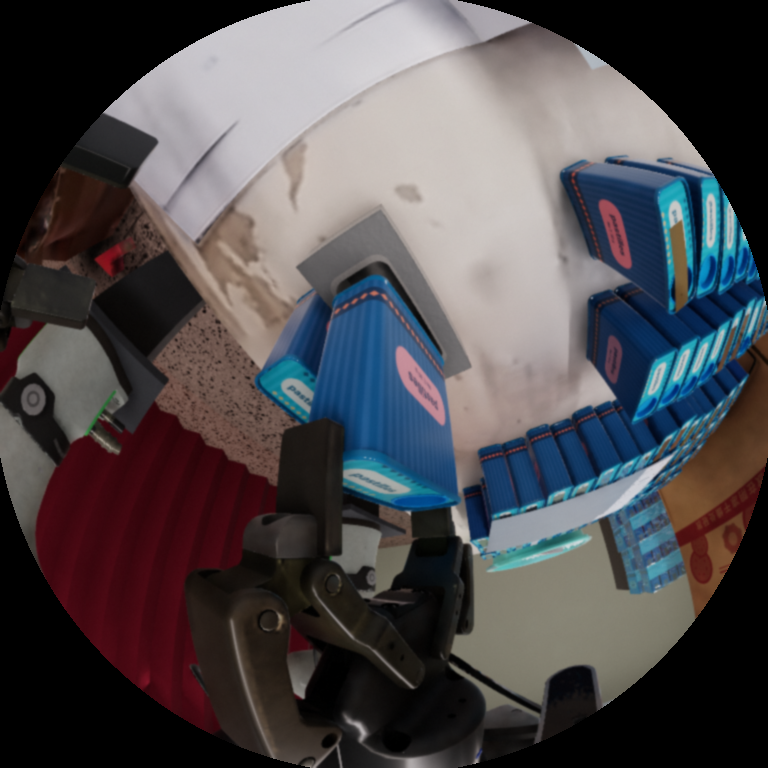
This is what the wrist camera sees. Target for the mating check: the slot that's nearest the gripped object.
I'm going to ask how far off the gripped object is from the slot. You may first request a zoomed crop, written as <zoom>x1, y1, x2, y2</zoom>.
<zoom>130, 170, 550, 590</zoom>
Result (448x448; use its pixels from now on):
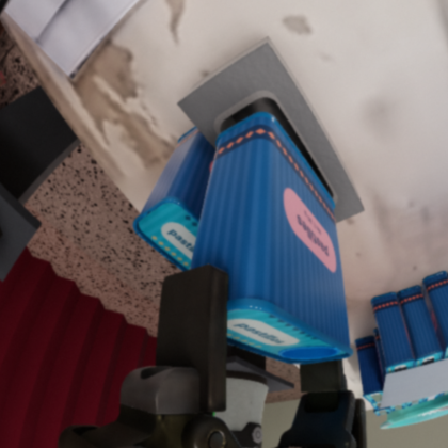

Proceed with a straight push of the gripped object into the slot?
No. Swing the gripped object's back end 10 degrees towards the camera, pivoting on its leading end. Move the gripped object 1.5 mm away from the camera. Then guide it straight in.
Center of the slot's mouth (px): x=281, y=165
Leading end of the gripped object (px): x=281, y=175
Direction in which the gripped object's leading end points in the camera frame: [0.02, -0.80, 0.60]
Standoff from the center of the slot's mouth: 13.9 mm
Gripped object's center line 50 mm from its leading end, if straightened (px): x=285, y=239
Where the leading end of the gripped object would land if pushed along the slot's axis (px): x=280, y=162
